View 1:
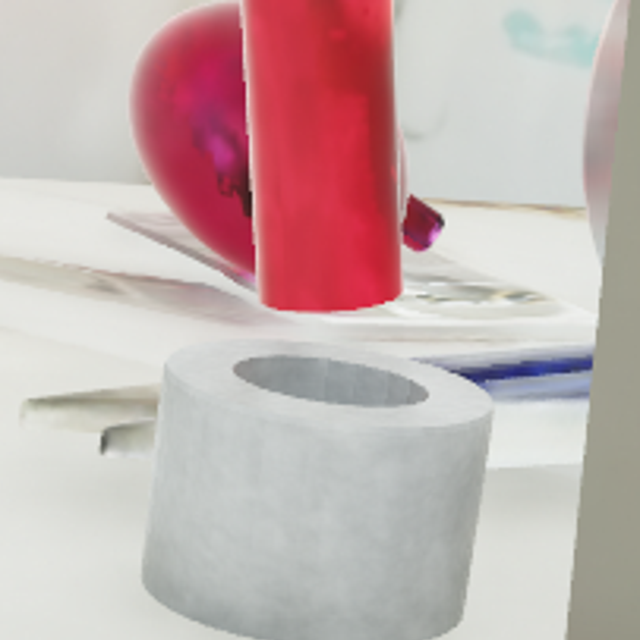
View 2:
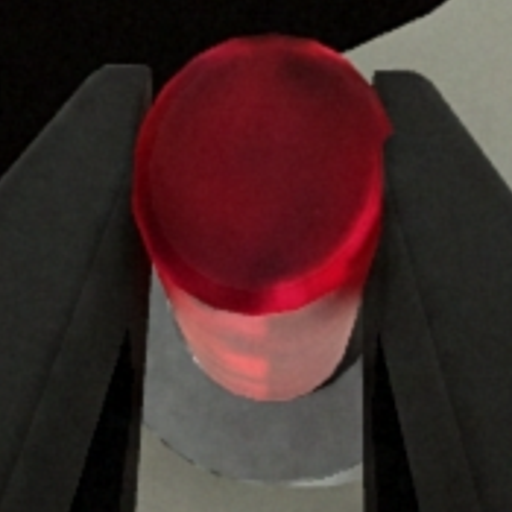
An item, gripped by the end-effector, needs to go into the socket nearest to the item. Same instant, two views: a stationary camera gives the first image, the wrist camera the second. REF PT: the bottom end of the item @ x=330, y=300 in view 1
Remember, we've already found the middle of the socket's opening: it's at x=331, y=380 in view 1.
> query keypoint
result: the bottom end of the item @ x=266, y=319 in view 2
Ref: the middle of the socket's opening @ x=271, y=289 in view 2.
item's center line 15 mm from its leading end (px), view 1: x=330, y=141
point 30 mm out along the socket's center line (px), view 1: x=373, y=58
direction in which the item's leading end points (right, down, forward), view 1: [-0.04, 0.94, 0.34]
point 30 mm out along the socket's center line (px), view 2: x=198, y=248
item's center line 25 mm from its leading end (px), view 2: x=249, y=274
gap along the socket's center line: 7 mm
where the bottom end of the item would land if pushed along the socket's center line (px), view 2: x=280, y=326
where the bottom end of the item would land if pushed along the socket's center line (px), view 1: x=321, y=372

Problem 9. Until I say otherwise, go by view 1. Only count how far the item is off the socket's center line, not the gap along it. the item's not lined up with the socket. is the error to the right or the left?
to the left

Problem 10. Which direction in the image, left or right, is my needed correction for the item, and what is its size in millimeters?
Right, 1 mm

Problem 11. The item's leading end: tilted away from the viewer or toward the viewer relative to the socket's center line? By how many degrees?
3.0 degrees away

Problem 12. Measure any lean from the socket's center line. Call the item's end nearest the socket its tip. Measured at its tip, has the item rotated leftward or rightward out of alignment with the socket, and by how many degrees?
Rightward, 7.2°

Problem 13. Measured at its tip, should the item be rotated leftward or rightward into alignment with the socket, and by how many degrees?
Leftward, 7.2°

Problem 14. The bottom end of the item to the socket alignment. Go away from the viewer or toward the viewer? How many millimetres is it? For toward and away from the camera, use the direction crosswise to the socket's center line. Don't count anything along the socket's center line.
3 mm toward

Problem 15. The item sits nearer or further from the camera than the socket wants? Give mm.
Further, 3 mm.

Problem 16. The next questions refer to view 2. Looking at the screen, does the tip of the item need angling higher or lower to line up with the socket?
Higher

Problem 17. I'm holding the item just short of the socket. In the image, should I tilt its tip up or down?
Up
